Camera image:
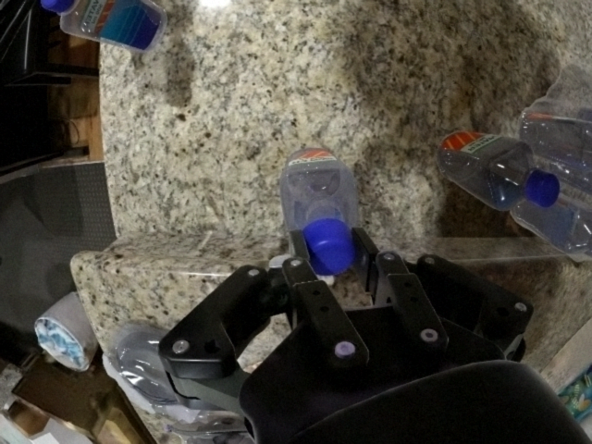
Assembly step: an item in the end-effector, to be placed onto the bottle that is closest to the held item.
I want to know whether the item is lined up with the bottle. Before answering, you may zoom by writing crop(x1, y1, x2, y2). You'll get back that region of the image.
crop(260, 170, 380, 290)
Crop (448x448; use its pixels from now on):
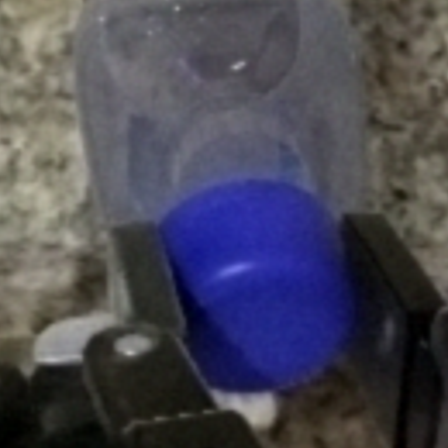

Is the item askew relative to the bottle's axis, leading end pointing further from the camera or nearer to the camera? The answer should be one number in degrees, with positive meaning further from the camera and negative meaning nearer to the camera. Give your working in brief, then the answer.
If it were straight, the item would be seen about 25° from end-on
It's seen about 45° from end-on
Its tail end leans 45 - 25 = 20° further from the camera, so its leading end points nearer to the camera
Answer: -20

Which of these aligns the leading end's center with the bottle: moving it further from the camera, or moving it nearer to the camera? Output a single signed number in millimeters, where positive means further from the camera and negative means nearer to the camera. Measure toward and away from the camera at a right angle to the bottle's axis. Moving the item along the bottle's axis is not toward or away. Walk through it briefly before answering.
Leading end at [242, 252], bottle at [244, 199]
Gap along the axis ≈ 28.1 mm
Pushed straight on, it lands at [229, 188]
Its miss has a component of 13.5 px nearer to the camera
Scale that way ≈ 5.12 px/mm
Offset = 13.5 / 5.12 = 2.6 mm
Answer: 2.6

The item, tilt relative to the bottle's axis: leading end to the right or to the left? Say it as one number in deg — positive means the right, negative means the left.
0
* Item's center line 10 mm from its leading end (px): [252, 298]
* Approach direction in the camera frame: [0.01, -0.36, 0.93]
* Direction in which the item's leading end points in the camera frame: [-0.08, -0.66, 0.75]
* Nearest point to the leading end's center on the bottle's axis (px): [259, 263]
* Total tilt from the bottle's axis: 21°
